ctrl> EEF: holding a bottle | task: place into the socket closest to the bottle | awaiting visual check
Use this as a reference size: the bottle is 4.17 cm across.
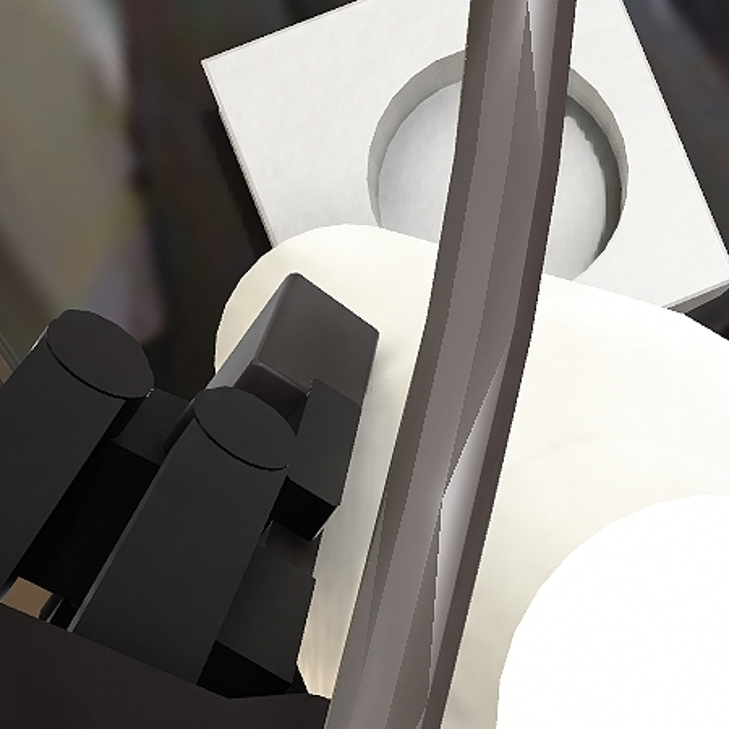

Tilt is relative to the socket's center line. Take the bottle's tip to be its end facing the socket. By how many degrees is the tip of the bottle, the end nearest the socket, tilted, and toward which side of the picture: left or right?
11° to the left
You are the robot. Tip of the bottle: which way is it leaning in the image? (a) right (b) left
b
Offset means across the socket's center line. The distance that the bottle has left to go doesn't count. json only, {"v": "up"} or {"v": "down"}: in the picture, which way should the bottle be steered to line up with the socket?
{"v": "up"}
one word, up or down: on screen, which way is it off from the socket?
down
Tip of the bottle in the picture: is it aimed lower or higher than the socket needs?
higher
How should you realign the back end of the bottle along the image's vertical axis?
Tilt it up
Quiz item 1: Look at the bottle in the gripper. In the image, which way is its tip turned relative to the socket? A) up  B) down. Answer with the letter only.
A
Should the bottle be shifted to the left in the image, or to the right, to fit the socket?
It should be shifted to the right.
